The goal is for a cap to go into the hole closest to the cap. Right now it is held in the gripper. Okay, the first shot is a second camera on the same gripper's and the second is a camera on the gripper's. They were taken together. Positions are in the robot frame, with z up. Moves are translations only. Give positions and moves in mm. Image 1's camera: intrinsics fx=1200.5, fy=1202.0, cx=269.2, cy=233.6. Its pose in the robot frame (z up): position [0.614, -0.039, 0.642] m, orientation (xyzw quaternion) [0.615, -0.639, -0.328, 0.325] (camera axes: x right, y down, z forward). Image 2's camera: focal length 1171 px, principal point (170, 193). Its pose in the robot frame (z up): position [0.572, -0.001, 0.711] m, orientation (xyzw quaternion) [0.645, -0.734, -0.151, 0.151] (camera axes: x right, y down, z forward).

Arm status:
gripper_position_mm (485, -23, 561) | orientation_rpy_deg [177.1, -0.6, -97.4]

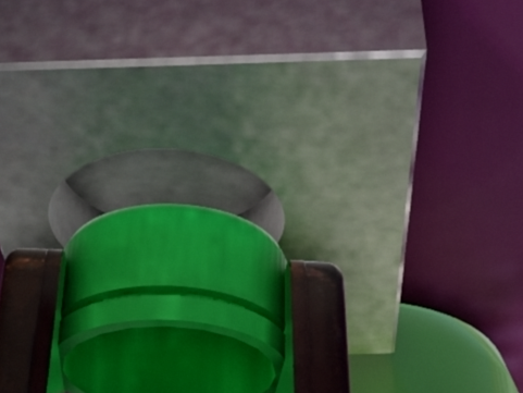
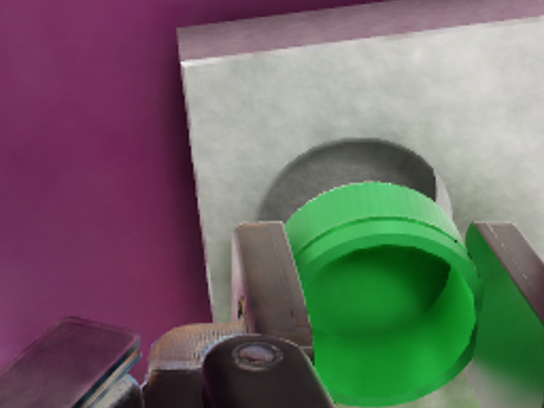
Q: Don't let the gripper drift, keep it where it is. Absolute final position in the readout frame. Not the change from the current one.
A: (485, -23, 561)
